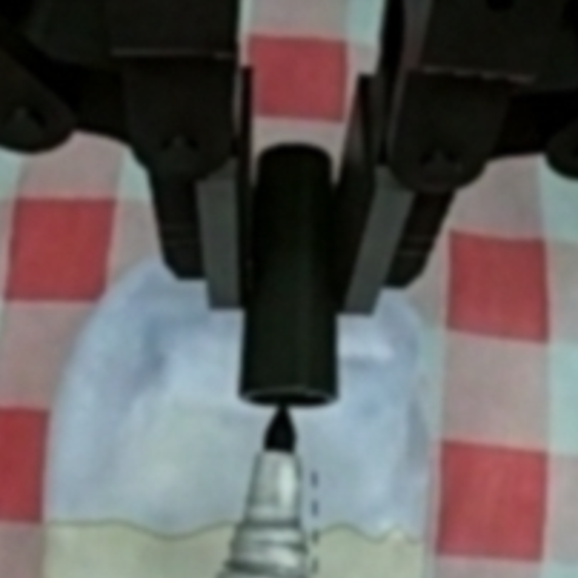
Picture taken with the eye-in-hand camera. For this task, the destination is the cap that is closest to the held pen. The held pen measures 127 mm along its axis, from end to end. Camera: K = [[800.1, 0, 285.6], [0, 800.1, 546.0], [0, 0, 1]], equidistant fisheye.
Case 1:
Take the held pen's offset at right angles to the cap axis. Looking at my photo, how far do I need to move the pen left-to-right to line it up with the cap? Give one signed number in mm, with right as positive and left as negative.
+0.8 mm
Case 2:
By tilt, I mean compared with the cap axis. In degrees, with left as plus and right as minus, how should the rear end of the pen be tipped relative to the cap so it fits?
-4°
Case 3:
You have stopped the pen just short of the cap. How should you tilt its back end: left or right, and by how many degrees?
Right, 4°
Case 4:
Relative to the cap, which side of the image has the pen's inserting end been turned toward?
Right
